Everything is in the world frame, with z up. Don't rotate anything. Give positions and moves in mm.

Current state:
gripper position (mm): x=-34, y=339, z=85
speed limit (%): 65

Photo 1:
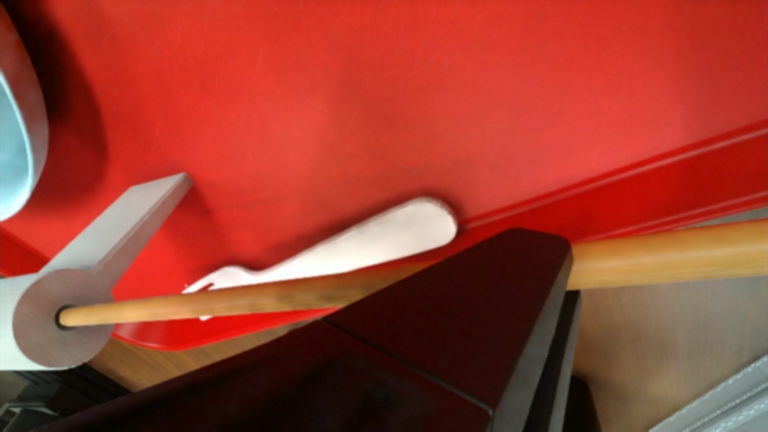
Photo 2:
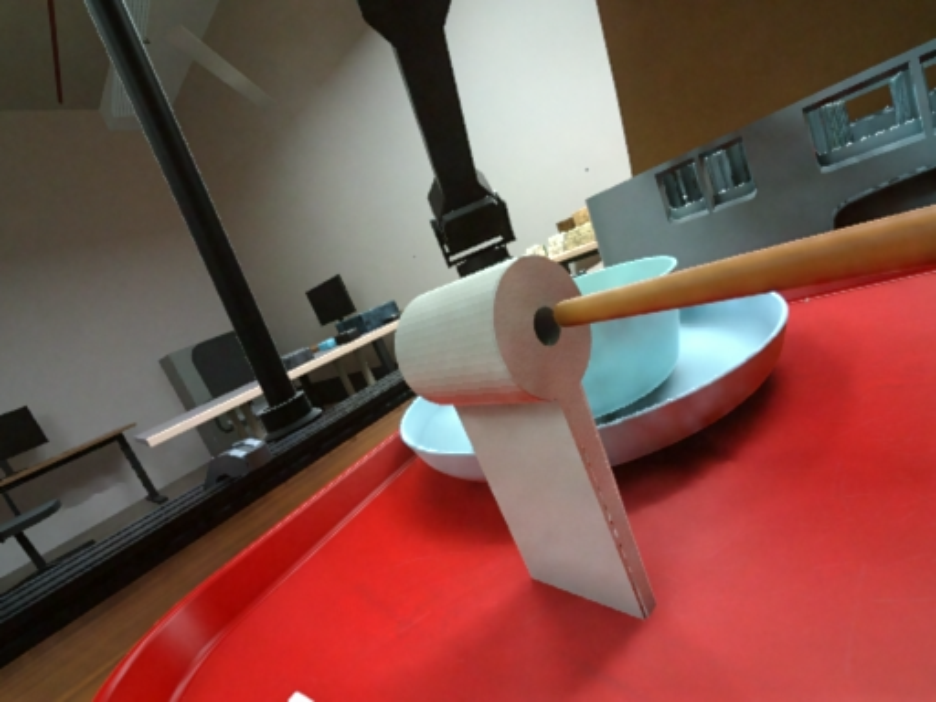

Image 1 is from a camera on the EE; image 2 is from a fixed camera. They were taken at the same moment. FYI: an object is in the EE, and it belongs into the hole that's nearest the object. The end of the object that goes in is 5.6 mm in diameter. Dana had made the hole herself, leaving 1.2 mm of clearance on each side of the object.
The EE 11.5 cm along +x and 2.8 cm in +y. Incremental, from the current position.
x=115, y=28, z=0
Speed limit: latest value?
65%
